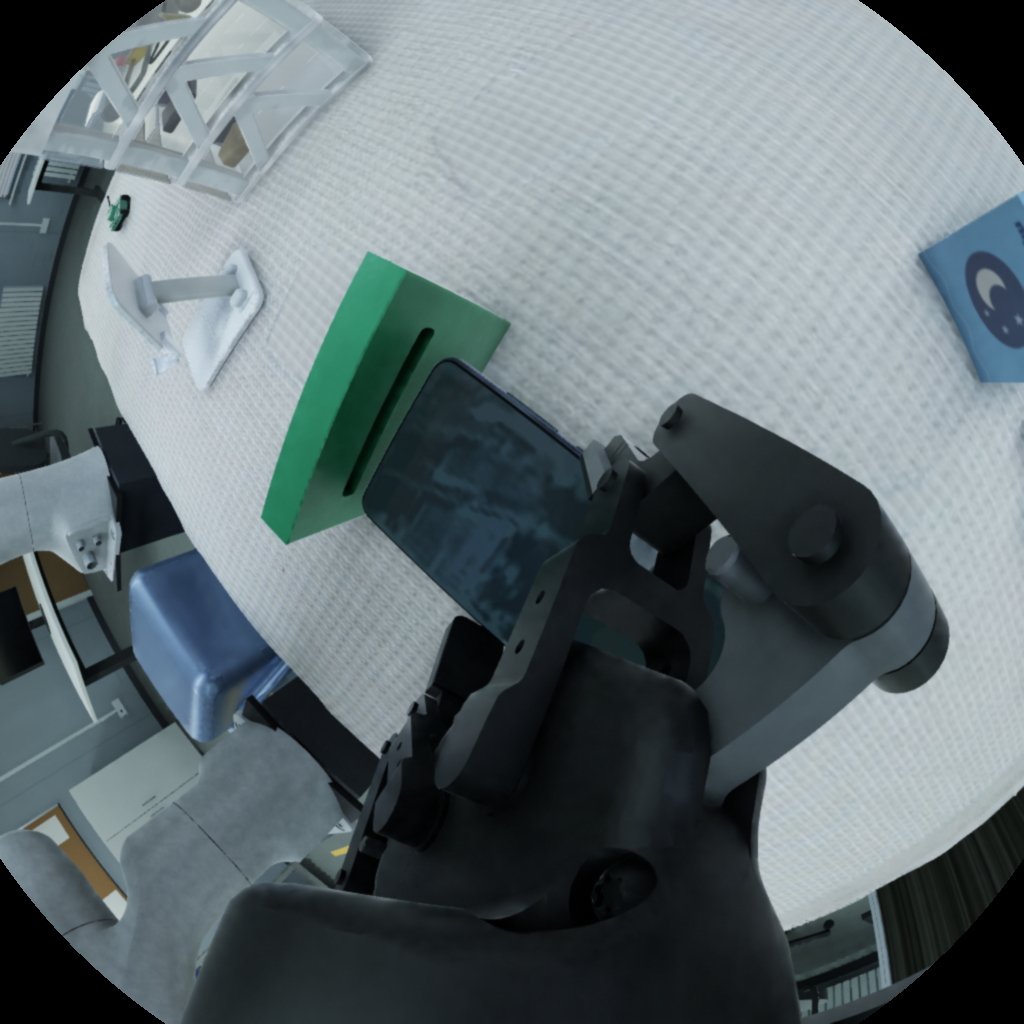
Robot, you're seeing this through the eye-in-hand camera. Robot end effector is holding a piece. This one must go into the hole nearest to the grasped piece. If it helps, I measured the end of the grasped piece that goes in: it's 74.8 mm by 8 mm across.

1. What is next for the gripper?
Swing the piece's rear end 3 degrees up in the image, pivoting on its leading end. Shift the piece 1.0 mm up in the image and 6.9 mm towards the camera. Then guide it straight in.
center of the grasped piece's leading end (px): (398, 432)
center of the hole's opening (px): (383, 417)
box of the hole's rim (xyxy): [340, 326, 436, 498]
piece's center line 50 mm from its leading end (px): (493, 515)
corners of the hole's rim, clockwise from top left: (423, 326), (436, 330), (354, 494), (340, 498)
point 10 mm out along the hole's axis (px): (401, 431)
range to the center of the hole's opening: 16.5 cm
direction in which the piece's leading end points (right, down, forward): [-0.75, -0.64, 0.18]
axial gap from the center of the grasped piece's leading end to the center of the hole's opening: 5.6 mm
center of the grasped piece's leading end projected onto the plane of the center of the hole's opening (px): (388, 424)
